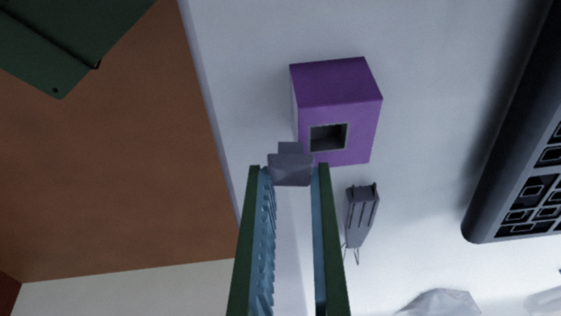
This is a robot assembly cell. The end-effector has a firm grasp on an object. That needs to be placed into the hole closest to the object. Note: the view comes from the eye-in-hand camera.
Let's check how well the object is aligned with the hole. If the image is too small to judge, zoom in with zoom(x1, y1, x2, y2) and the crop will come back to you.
zoom(180, 30, 370, 220)
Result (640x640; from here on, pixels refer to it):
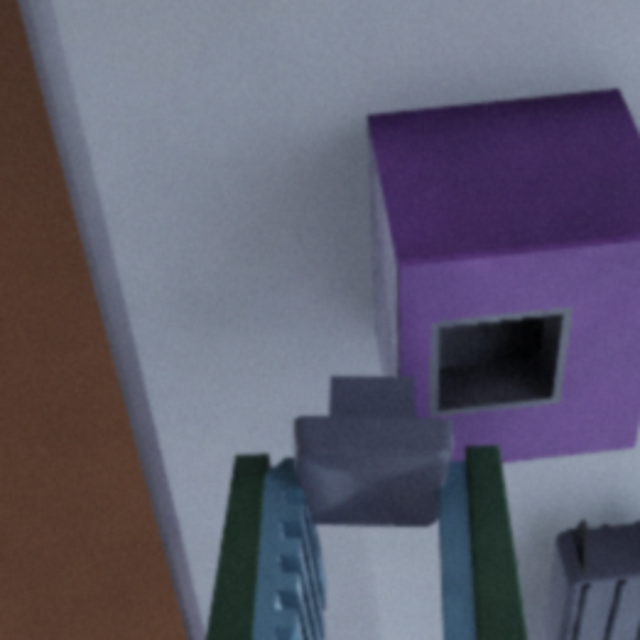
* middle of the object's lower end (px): [370, 399]
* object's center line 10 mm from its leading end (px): [370, 481]
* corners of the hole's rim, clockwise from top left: [439, 327], [563, 314], [552, 398], [437, 410]
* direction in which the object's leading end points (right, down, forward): [0.01, -0.86, 0.52]
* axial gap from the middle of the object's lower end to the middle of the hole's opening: 5.5 mm
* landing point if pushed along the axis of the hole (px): [364, 362]
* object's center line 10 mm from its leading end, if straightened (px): [382, 471]
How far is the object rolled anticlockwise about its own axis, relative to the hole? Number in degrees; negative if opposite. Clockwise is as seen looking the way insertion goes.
-4
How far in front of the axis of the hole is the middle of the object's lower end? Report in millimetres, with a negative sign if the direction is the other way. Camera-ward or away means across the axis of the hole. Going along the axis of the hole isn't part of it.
5.0
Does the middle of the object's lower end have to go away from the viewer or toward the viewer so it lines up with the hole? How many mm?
away, 5.0 mm
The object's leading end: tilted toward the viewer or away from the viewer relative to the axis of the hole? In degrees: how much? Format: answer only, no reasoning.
toward, 8°
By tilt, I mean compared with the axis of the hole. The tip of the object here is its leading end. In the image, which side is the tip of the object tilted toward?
Right
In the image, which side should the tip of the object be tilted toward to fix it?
Left
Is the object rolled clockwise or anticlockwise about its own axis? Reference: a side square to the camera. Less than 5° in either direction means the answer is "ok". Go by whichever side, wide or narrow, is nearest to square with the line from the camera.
ok
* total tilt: 12°
